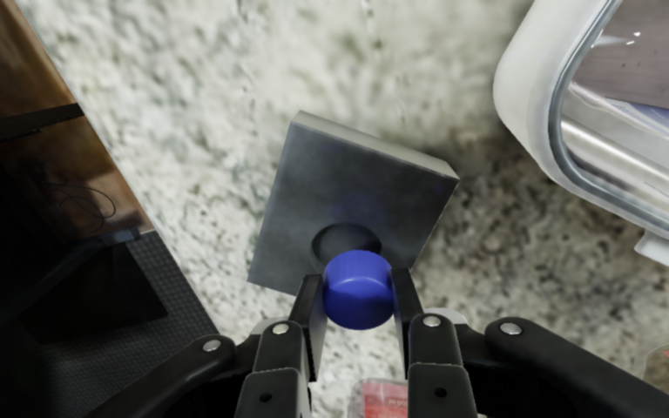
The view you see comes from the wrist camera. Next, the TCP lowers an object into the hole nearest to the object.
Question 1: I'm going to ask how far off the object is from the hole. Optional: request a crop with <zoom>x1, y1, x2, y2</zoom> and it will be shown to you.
<zoom>280, 190, 440, 350</zoom>
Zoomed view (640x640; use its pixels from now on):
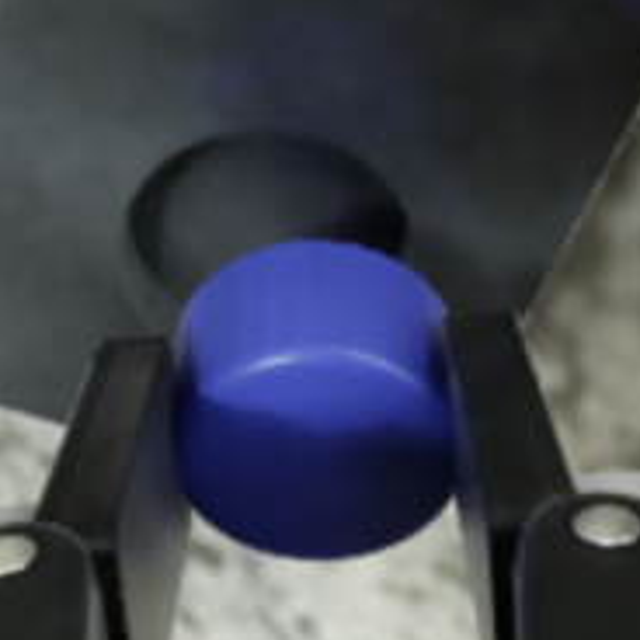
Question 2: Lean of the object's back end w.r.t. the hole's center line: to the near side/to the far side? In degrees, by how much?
Far side, 5°
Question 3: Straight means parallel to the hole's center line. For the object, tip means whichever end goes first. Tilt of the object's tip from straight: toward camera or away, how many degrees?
Toward, 5°
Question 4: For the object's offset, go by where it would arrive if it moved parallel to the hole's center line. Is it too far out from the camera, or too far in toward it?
Too far out from the camera, 2 mm.
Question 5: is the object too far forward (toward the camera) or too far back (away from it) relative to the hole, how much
too far back, 2 mm
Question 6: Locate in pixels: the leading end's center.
[315, 352]
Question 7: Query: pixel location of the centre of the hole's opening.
[264, 260]
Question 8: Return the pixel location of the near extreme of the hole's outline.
[265, 129]
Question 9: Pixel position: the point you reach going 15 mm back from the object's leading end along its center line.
[316, 453]
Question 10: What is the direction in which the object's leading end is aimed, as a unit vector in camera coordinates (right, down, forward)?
[0.05, -0.50, 0.86]
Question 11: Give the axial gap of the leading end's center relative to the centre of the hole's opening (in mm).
15 mm
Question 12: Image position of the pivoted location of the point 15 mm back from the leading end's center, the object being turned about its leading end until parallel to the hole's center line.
[316, 444]
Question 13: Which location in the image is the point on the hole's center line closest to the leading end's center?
[261, 337]
